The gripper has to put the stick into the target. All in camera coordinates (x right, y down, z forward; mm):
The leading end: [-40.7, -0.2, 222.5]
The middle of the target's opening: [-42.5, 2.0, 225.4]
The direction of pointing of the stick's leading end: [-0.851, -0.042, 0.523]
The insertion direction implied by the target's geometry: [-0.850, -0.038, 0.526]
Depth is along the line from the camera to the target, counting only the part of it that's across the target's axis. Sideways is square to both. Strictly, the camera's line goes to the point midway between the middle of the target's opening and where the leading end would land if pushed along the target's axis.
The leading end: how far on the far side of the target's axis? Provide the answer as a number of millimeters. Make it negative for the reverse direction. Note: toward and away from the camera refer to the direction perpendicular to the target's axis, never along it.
-1.6
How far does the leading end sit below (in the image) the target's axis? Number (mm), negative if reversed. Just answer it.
-2.2
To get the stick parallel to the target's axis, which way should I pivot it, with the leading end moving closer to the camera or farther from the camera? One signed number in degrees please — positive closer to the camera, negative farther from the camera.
0
